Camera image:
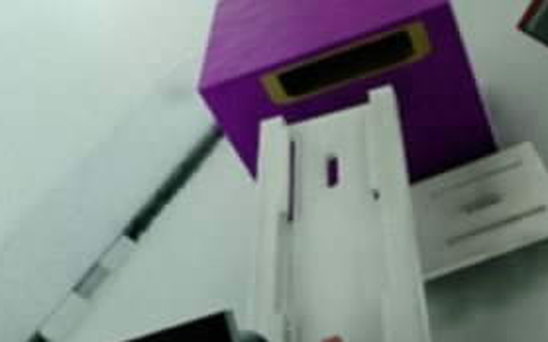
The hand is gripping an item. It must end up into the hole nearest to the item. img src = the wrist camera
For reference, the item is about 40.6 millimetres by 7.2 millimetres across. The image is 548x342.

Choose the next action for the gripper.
Swing the item's tail end 4 degrees nearer to the camera, pivoting on its leading end. Twist it 3 degrees anticlockwise, as seen from its tail end. Move the item 0.0059 m to the right. Then push it straight in.
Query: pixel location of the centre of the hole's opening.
(345, 65)
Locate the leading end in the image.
(328, 111)
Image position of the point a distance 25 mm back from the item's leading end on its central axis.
(330, 171)
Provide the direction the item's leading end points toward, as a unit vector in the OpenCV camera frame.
[-0.01, -0.68, 0.73]
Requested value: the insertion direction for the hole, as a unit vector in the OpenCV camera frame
[0.00, -0.63, 0.78]
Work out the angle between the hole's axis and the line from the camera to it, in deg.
33
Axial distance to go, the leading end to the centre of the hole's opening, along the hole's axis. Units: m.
0.0220 m
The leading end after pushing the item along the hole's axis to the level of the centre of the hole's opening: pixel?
(327, 69)
